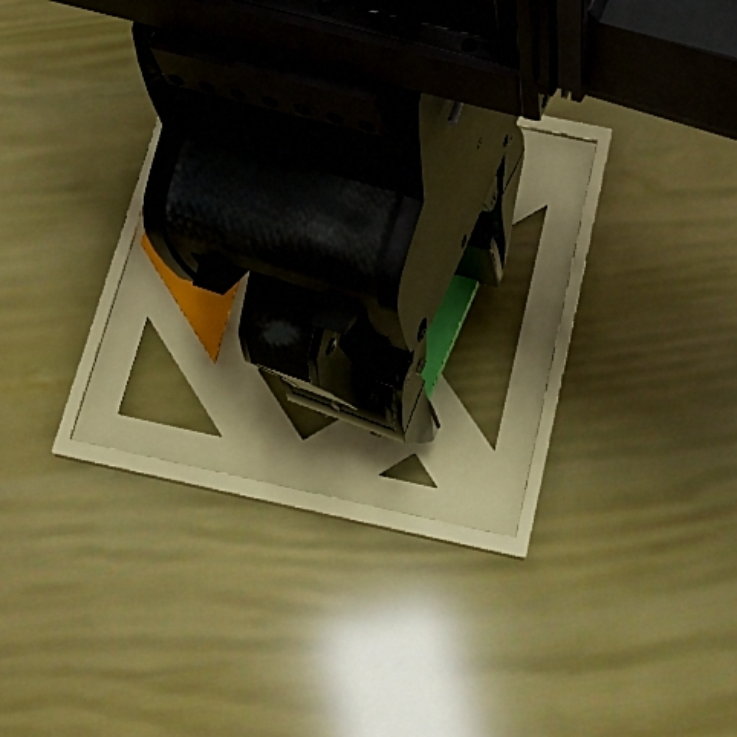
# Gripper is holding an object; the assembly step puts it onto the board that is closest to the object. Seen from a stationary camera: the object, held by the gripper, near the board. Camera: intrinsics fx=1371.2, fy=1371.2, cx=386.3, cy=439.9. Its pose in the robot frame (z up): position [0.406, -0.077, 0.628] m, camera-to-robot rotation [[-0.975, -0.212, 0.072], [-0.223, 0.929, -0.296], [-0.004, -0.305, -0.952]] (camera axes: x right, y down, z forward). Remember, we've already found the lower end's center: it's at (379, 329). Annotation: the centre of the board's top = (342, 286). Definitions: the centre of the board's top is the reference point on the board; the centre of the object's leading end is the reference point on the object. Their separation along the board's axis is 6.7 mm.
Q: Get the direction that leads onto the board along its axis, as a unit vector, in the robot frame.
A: [0.00, 0.00, -1.00]

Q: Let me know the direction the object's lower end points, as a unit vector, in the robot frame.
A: [-0.19, 0.05, -0.98]

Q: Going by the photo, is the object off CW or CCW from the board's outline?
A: It's off 9.2° CW.

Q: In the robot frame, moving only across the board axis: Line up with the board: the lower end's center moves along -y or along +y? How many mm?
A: -y, 13.0 mm

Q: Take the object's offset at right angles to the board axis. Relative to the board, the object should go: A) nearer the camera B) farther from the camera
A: B

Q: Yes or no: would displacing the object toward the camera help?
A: No

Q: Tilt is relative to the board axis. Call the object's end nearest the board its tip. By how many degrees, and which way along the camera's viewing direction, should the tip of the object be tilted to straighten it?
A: 5.8° away from the camera

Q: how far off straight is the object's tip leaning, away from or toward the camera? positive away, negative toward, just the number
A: -5.8°

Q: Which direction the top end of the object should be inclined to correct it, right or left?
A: It should be inclined to the right.

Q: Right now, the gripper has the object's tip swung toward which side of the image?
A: Right
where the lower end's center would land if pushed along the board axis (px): (379, 338)
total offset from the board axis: 18.8 mm
